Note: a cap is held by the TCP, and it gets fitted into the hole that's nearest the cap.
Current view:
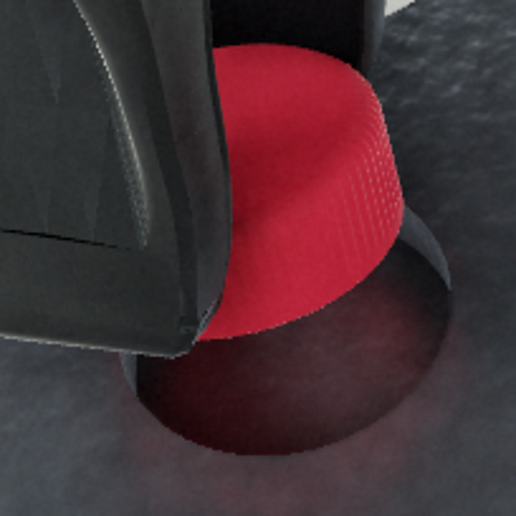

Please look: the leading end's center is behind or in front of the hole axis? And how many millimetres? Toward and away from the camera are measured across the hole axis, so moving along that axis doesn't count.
Behind, 4.9 mm
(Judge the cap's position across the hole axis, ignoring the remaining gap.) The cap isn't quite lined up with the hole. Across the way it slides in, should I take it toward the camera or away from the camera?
toward
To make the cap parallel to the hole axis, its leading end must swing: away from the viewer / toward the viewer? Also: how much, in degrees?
Away, 17°
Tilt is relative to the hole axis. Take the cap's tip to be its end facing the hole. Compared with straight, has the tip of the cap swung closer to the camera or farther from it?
closer
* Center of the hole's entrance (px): [283, 308]
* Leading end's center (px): [239, 233]
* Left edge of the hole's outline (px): [121, 362]
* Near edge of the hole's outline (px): [328, 444]
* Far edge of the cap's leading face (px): [210, 149]
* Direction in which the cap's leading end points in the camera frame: [0.18, 0.82, 0.54]
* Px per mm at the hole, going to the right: 11.0
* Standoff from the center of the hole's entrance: 6.2 mm
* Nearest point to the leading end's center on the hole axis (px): [270, 268]
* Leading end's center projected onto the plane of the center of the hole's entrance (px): [253, 273]
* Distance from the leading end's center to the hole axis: 5.2 mm
